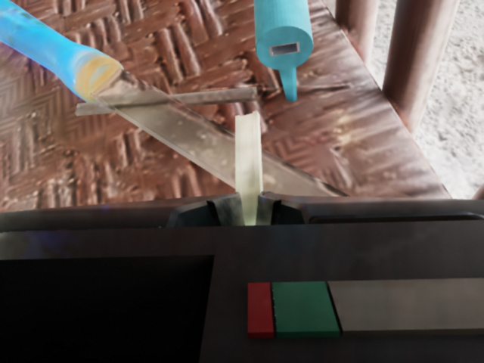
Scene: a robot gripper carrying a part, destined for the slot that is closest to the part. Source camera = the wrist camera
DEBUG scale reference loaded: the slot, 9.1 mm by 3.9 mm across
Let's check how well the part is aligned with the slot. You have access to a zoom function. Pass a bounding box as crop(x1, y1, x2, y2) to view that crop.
crop(160, 10, 340, 190)
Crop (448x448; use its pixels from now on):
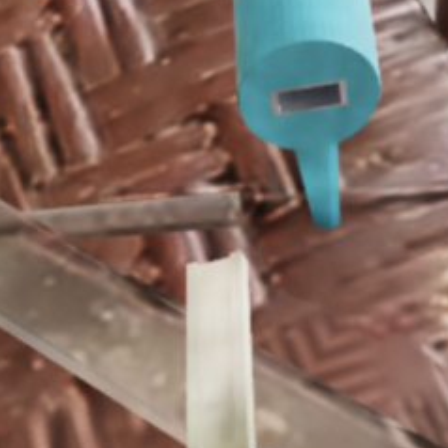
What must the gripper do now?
Tilt the part's tail end 2.4 degrees toward the viewer, pivoting on its leading end. Roll it 10.4 degrees clockwise, as seen from its tail end. Shift the part 14.3 mm to the right and 3.5 mm toward the viewer. Then guide it straight in.
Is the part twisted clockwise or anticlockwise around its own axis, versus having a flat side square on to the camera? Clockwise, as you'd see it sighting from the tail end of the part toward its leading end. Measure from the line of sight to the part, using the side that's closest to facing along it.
anticlockwise
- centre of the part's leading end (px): (216, 263)
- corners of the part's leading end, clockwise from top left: (186, 264), (240, 250), (247, 261), (193, 275)
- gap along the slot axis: 26.7 mm
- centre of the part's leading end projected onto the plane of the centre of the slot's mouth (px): (213, 123)
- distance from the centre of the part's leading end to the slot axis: 14.8 mm
